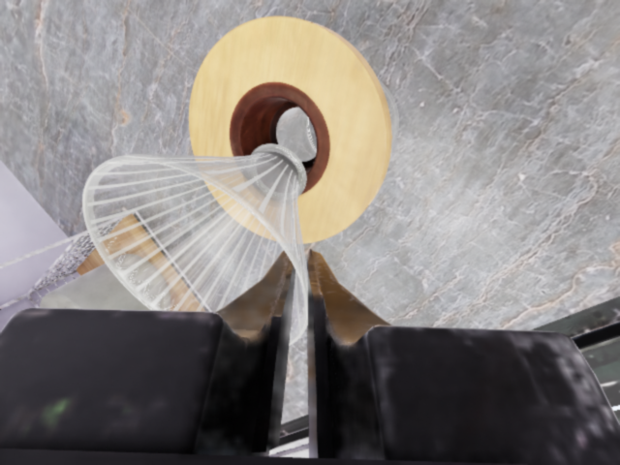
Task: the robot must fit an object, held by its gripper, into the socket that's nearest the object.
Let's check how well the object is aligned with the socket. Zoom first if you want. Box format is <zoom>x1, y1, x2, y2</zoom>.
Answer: <zoom>150, 60, 430, 340</zoom>
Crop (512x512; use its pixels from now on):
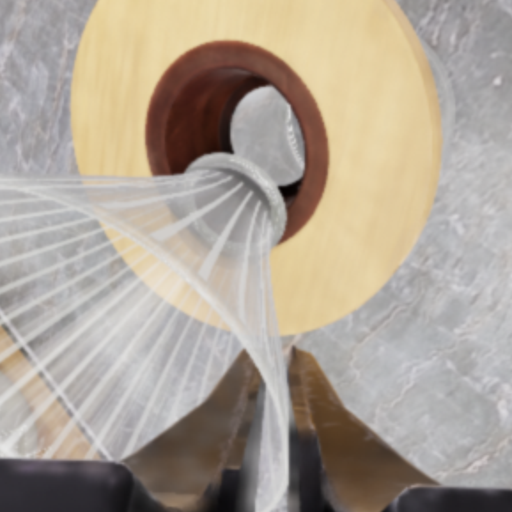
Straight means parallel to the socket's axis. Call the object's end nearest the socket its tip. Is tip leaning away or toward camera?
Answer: toward
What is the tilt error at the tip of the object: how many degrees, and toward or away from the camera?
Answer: 4° toward the camera
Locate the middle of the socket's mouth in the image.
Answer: (231, 152)
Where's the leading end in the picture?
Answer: (233, 205)
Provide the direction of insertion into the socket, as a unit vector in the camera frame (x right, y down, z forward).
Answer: [0.40, -0.37, 0.84]
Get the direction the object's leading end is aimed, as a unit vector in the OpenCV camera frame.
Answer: [0.35, -0.60, 0.72]
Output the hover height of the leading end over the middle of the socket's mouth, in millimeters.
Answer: 8.5 mm
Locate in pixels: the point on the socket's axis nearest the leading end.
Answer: (217, 157)
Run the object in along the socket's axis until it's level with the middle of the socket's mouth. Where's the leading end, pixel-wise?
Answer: (247, 198)
